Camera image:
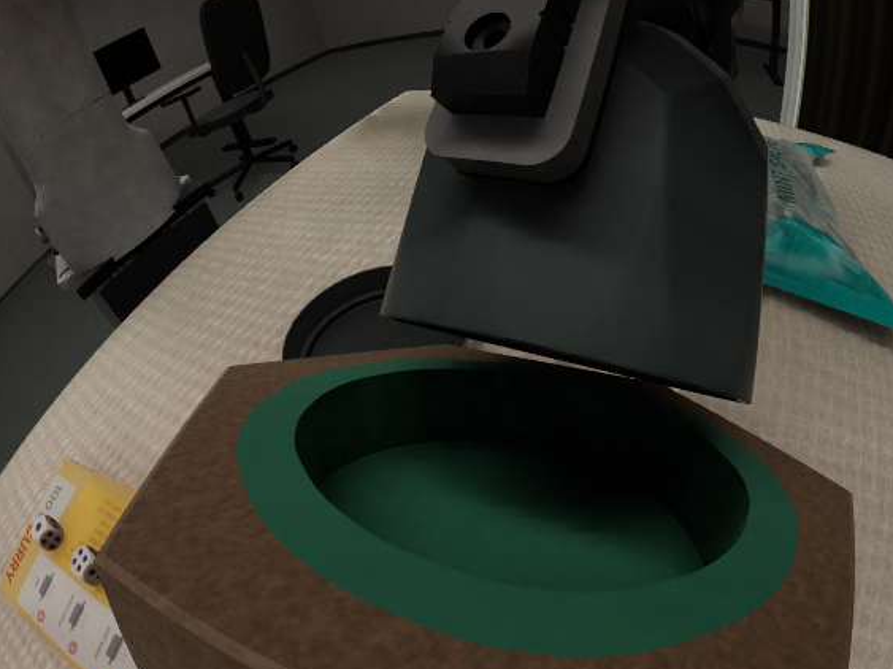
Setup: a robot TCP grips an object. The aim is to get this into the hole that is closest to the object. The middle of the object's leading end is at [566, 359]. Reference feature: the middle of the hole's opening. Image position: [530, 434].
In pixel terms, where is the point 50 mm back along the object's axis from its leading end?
[606, 132]
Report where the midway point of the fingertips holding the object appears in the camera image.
[587, 258]
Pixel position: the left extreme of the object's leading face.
[392, 319]
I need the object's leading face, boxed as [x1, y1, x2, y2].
[380, 315, 751, 404]
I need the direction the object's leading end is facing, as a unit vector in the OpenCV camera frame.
[-0.22, 0.97, 0.06]
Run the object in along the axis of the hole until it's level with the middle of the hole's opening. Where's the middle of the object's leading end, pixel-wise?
[556, 411]
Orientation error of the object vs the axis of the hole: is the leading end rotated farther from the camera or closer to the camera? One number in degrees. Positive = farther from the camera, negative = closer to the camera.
-13
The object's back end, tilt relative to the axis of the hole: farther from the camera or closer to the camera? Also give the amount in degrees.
Farther, 13 degrees
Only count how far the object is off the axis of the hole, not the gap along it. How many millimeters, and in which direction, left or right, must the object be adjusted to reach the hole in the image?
4.0 mm, left
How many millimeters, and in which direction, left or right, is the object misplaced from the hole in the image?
4.0 mm, right
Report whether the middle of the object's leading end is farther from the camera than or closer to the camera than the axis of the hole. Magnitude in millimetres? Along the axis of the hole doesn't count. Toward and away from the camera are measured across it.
Farther, 14.8 mm
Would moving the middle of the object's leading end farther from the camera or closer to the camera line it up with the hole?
Closer
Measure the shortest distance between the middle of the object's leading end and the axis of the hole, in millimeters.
15.3 mm
